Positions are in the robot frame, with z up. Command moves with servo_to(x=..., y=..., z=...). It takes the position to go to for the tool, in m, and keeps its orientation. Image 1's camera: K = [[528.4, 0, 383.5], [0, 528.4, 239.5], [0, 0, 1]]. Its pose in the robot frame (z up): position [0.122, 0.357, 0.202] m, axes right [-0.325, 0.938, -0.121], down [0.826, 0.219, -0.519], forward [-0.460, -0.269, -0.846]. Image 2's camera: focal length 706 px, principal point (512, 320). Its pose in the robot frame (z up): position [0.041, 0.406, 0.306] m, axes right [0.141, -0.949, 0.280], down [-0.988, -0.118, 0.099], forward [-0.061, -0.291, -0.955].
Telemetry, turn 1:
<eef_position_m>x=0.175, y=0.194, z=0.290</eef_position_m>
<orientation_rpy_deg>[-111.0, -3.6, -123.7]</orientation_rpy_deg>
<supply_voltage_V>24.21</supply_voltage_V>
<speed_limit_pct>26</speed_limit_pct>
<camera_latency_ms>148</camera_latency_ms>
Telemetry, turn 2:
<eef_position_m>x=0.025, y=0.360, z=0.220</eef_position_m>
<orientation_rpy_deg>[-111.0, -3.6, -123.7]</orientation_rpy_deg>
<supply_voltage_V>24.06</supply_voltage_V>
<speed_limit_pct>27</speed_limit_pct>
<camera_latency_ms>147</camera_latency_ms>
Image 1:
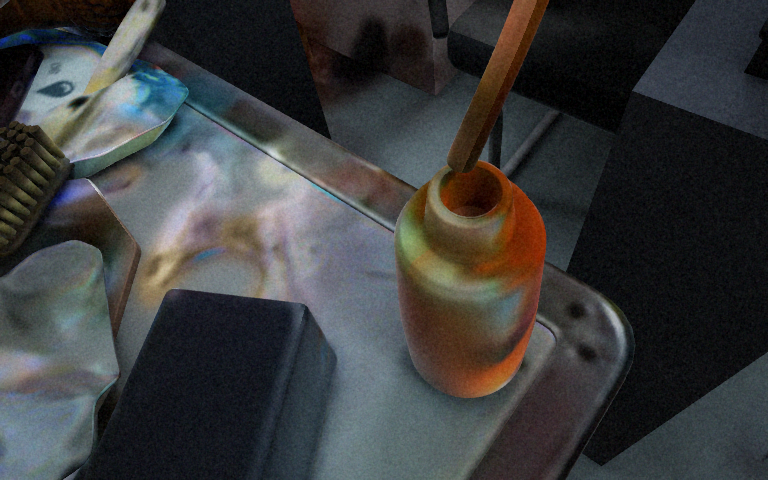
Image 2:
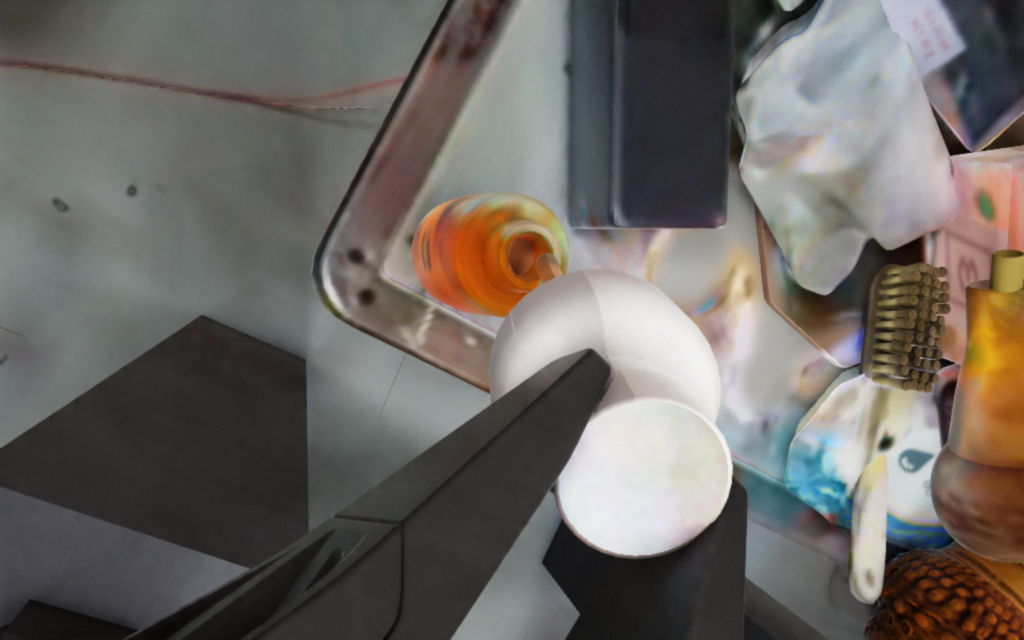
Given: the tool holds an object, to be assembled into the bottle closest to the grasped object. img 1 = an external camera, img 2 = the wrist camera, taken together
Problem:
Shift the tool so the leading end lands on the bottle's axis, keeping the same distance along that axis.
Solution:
servo_to(x=0.027, y=0.363, z=0.220)
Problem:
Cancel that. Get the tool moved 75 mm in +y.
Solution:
servo_to(x=0.025, y=0.435, z=0.220)
